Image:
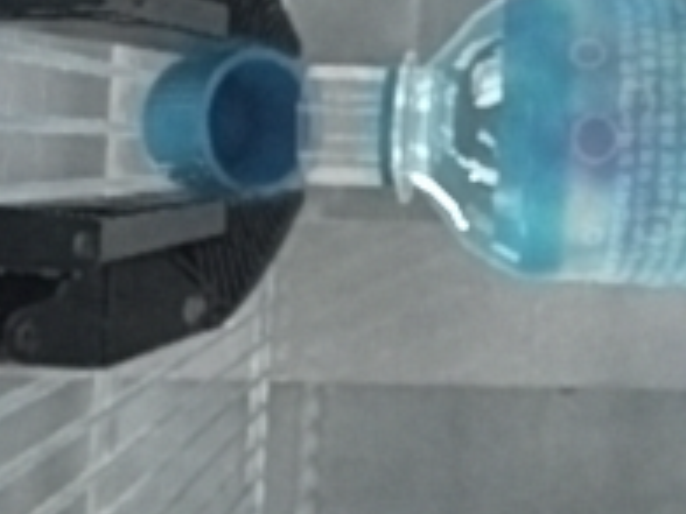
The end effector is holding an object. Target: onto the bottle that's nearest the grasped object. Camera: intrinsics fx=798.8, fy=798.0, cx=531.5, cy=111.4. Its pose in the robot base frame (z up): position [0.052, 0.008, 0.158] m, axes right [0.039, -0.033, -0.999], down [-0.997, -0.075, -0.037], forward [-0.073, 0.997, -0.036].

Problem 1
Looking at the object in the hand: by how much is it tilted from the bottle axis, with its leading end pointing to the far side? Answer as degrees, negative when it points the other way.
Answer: -32
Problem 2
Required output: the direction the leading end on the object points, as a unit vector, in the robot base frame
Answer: [0.07, -0.52, -0.85]
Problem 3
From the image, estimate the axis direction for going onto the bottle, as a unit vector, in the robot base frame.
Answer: [0.00, 0.00, -1.00]
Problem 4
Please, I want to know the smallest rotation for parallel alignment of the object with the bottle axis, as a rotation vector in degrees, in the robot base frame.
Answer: [32, 4, 0]
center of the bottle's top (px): (312, 123)
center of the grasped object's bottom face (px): (262, 122)
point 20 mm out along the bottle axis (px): (218, 120)
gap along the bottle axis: 9.7 mm
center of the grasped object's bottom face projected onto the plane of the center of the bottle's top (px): (308, 124)
